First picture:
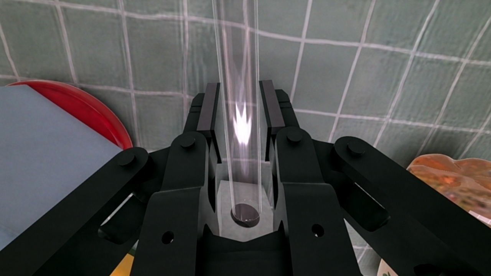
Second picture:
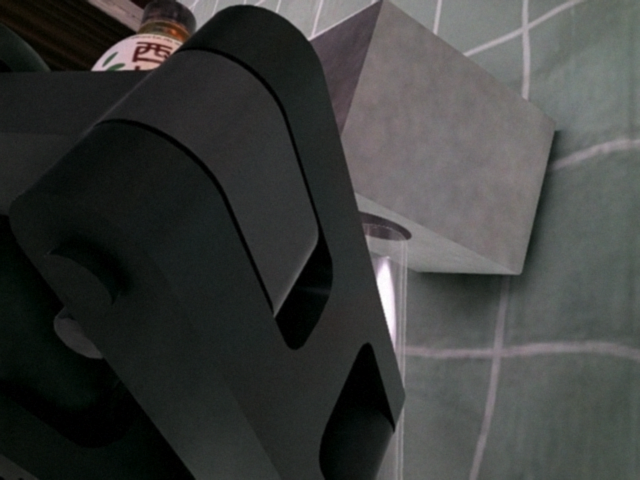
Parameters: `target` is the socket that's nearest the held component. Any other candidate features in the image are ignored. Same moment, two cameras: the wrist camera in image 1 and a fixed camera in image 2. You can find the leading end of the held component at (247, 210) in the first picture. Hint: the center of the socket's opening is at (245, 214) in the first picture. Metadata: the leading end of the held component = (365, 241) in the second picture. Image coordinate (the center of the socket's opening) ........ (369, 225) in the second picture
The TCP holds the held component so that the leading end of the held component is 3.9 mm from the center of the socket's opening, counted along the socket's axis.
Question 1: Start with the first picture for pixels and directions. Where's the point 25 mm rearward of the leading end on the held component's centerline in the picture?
(245, 179)
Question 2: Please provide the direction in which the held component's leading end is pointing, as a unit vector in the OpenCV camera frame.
[0.05, 0.93, 0.37]
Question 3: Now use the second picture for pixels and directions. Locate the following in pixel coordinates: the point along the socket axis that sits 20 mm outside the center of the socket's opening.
(346, 305)
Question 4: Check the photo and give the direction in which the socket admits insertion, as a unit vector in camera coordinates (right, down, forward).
[0.29, -0.94, 0.20]
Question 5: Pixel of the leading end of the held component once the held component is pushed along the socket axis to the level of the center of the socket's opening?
(369, 226)
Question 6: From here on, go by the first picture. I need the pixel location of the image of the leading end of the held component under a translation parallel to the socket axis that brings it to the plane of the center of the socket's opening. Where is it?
(245, 214)
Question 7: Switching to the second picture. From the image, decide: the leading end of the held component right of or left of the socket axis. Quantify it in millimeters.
0 mm
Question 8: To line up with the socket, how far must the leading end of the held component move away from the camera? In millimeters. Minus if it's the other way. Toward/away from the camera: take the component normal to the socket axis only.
-1
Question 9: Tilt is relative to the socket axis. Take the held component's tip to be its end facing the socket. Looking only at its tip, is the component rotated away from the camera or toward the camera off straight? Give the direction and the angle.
Away from the camera, 12°
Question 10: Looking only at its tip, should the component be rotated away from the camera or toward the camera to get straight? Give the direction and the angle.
Toward the camera, 12°
